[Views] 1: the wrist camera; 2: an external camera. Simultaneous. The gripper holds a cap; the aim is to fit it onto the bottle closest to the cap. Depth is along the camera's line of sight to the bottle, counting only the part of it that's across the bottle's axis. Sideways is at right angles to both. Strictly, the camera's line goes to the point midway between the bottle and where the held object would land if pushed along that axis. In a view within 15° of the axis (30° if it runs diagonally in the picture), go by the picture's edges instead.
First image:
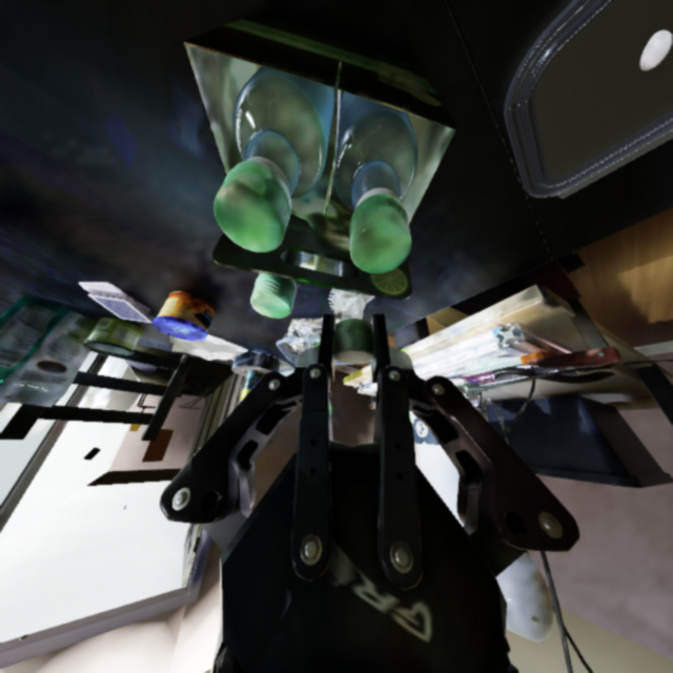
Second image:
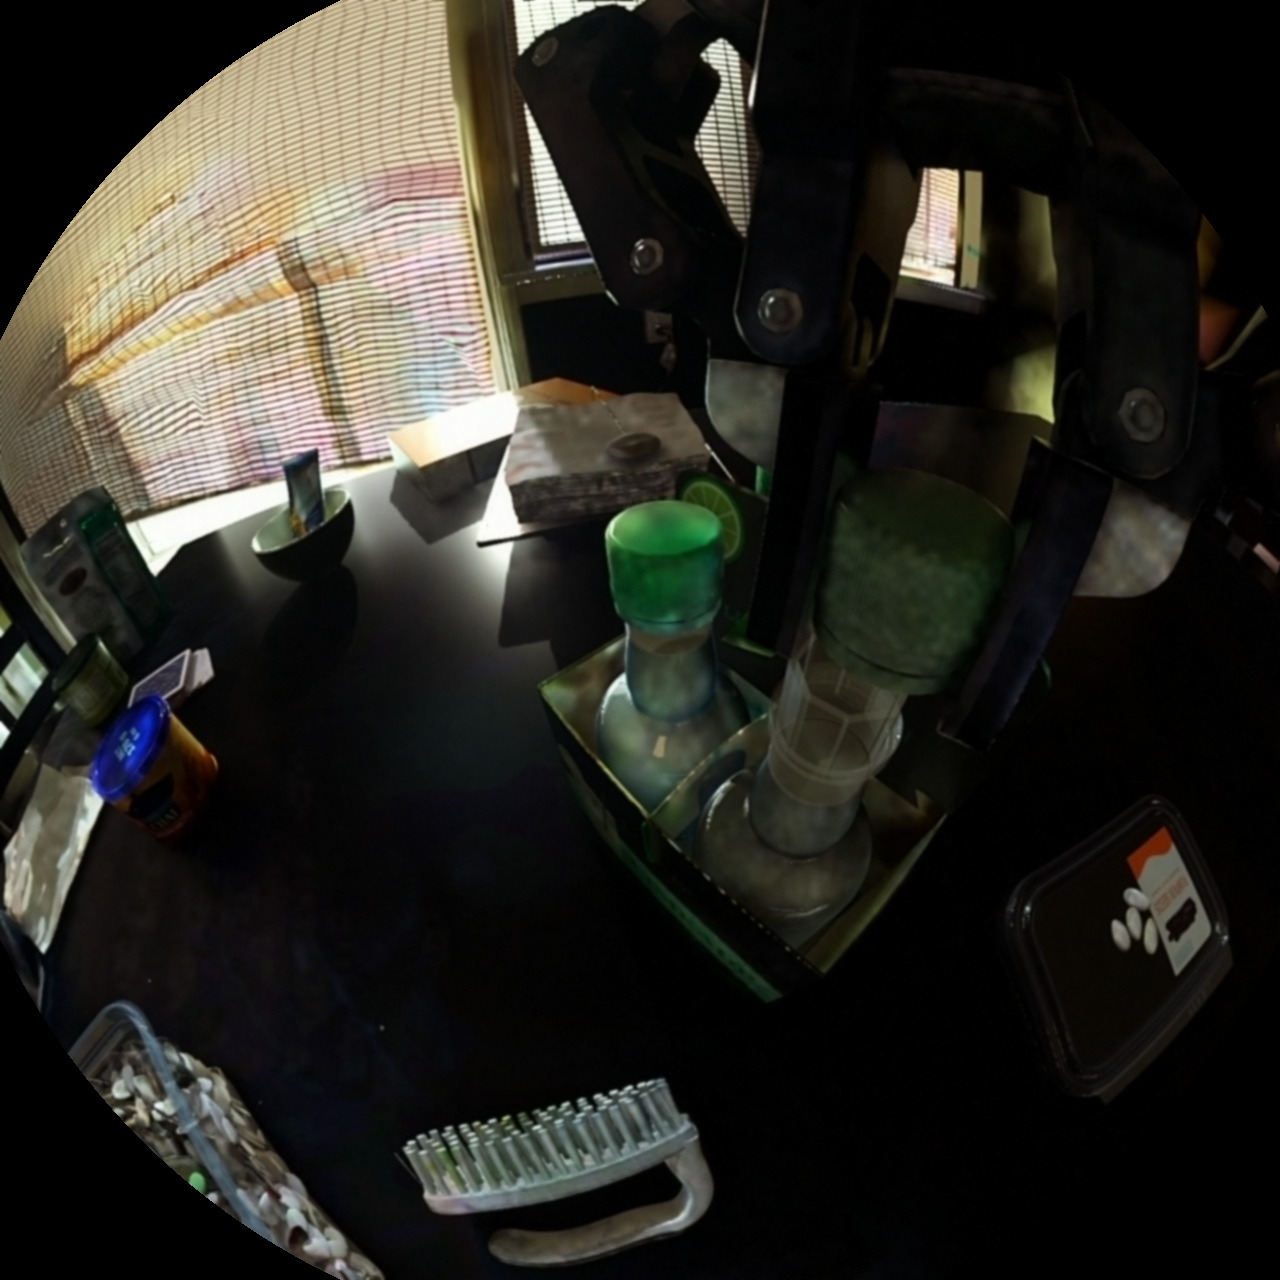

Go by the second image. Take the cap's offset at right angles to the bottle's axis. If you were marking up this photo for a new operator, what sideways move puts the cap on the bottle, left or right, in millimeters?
Left, 3.9 mm
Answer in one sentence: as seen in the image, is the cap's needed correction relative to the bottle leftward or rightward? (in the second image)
Its needed correction is leftward.
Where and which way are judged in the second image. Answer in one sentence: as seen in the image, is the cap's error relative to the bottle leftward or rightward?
Its error is rightward.
